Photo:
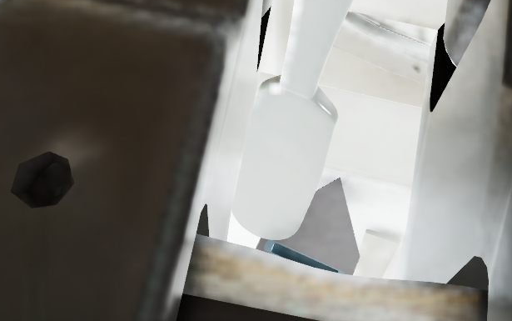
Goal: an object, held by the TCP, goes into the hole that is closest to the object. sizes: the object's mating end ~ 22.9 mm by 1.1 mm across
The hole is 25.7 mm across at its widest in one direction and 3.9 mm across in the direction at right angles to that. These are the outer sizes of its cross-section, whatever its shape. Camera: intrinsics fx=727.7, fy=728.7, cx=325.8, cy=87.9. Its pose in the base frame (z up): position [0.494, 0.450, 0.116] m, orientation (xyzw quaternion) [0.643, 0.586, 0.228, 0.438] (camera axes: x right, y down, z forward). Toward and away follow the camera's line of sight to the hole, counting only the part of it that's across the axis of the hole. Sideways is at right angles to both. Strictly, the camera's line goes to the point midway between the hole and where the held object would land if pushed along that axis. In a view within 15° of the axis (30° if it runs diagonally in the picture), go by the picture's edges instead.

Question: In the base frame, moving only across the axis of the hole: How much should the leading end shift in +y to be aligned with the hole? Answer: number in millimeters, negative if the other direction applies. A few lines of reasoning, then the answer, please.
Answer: Move right ≈ 18.5 mm, along [0.38, 0.92, 0.13]
Move away from the camera ≈ 3.8 mm, along [0.05, 0.12, -0.99]
y: 18.5 × 0.92 + 3.8 × 0.12 = 17.5 mm
Answer: 17.5

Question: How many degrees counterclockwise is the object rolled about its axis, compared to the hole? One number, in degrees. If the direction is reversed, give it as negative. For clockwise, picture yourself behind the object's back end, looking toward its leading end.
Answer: 2

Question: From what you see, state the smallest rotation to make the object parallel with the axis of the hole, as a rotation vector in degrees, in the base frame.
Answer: [0, 1, 0]

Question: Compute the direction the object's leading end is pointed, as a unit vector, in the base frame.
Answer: [0.92, -0.39, 0.01]

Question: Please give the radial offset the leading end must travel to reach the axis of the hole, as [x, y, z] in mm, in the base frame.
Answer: [7.2, 17.4, -1.5]

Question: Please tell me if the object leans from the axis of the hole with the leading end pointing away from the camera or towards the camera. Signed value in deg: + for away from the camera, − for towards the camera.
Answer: -1

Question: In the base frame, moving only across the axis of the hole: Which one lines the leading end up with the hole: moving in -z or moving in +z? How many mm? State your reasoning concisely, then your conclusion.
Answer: Move right ≈ 18.5 mm, along [0.38, 0.92, 0.13]
Move away from the camera ≈ 3.8 mm, along [0.05, 0.12, -0.99]
z: 18.5 × 0.13 + 3.8 × -0.99 = -1.4 mm
Answer: 1.4 mm -z
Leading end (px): (257, 235)
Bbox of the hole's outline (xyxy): [269, 241, 339, 281]
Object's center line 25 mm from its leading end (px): (266, 209)
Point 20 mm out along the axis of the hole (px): (313, 244)
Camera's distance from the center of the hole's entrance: 26.9 cm
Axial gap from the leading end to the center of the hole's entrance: 18.5 mm
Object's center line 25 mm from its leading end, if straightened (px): (265, 209)
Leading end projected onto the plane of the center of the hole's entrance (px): (253, 251)
